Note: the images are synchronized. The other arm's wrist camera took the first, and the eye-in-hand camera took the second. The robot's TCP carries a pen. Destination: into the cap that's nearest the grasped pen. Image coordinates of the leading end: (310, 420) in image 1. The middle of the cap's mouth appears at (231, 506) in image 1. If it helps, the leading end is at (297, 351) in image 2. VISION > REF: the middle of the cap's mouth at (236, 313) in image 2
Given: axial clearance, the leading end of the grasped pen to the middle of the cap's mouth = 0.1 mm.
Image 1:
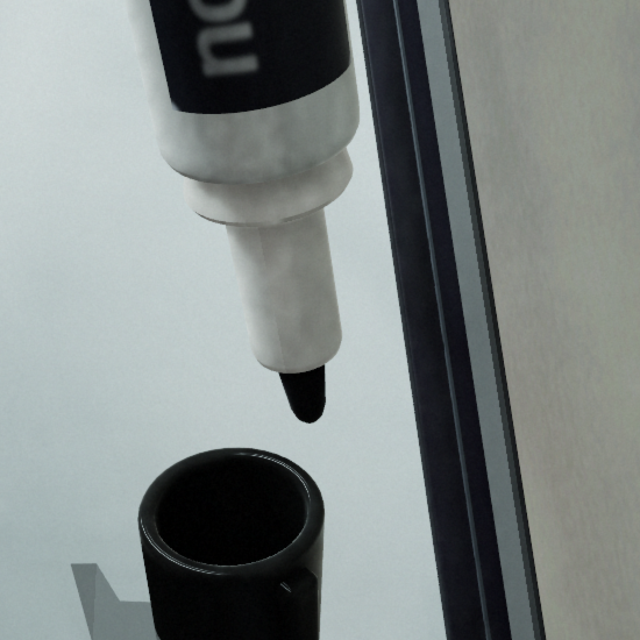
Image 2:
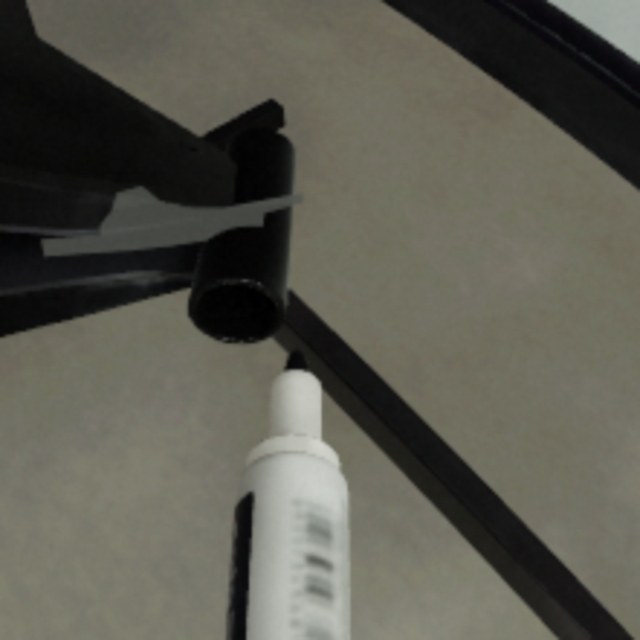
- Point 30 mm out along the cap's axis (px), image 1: (214, 158)
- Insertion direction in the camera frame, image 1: [0.01, 0.86, 0.52]
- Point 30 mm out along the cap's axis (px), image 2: (214, 488)
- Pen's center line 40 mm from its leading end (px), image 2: (289, 569)
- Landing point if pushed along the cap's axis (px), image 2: (297, 351)
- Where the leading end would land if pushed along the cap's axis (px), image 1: (310, 421)
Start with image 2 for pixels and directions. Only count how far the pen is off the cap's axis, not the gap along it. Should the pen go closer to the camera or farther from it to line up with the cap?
Closer
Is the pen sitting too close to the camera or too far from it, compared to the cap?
Too far
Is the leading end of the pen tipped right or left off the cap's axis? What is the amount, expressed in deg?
Left, 1°
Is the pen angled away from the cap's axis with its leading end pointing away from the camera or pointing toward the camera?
Away
